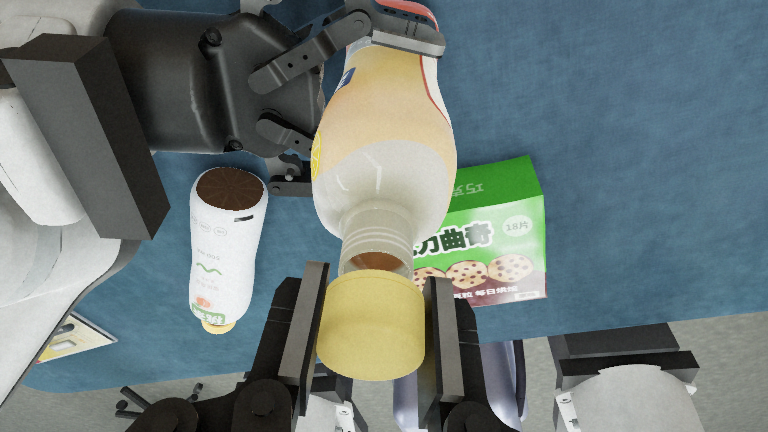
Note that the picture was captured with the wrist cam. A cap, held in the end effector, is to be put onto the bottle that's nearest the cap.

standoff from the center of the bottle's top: 14 mm
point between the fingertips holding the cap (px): (374, 303)
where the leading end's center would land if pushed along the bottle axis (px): (376, 265)
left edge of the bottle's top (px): (337, 272)
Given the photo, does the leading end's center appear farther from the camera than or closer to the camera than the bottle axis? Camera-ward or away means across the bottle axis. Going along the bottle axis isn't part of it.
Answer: closer
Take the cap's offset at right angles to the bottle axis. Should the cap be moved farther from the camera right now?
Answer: Yes
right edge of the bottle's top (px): (413, 277)
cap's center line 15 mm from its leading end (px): (370, 345)
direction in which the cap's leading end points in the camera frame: [0.05, -0.68, 0.73]
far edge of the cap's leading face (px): (372, 328)
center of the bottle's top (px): (375, 274)
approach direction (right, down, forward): [0.04, -0.68, 0.73]
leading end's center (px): (374, 301)
